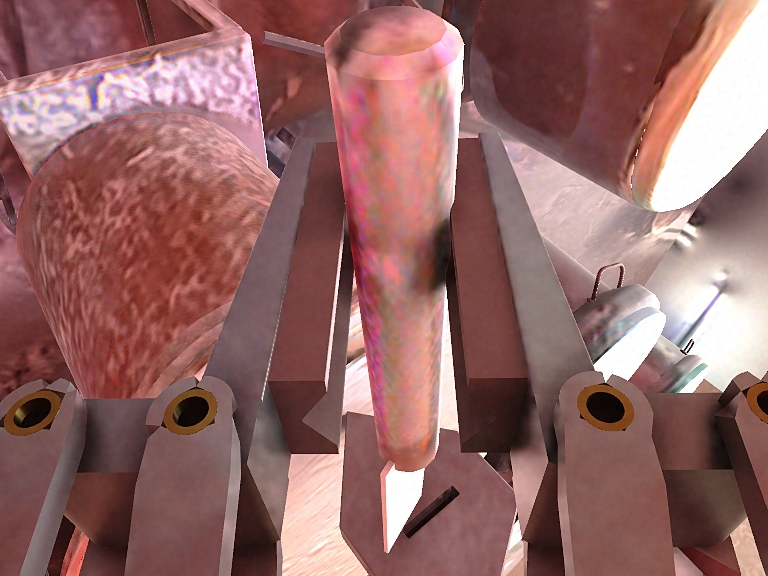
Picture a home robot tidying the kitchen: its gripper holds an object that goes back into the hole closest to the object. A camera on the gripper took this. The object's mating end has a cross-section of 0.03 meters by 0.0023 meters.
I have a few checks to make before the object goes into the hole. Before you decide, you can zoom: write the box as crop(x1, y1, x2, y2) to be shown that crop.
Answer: crop(310, 356, 530, 576)
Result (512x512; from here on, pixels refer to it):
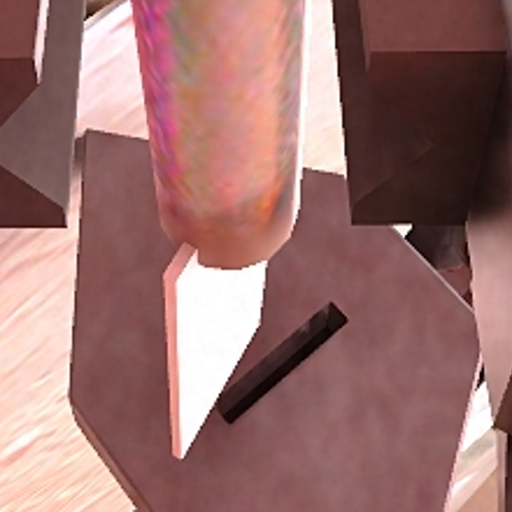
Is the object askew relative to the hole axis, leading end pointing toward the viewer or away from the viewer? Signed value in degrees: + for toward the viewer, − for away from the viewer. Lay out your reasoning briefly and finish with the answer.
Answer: If it were straight, the object would be seen about 17° from end-on
It's seen about 16° from end-on
Its rear end leans 17 - 16 = 1° toward the viewer, so its leading end points away from the viewer
Final answer: -1
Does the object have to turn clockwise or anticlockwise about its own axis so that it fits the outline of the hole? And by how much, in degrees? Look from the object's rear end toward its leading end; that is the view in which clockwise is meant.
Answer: 19° clockwise
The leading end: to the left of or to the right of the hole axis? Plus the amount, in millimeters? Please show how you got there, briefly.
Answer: Leading end at x=217, y=386, hole at x=281, y=361
Gap along the axis ≈ 13.5 mm
Pushed straight in, it lands at x=217, y=407
Its miss has a component of 61.9 px to the left
Scale that way ≈ 4.88 px/mm
Offset = 61.9 / 4.88 = 12.7 mm
Final answer: 12.7 mm left
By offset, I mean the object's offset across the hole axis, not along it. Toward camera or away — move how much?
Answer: 10.3 mm away from the camera.
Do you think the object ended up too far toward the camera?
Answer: Yes
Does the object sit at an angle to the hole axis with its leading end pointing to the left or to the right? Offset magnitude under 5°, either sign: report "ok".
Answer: ok
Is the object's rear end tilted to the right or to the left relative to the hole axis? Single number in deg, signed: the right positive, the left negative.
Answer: 0
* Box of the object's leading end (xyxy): [172, 318, 259, 460]
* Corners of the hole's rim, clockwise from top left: x=211, y=403, x=331, y=300, x=349, y=320, x=229, y=426
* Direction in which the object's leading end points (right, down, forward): [0.03, 0.63, 0.78]
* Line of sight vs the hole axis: 18°
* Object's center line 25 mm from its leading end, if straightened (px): x=216, y=343
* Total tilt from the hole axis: 1°
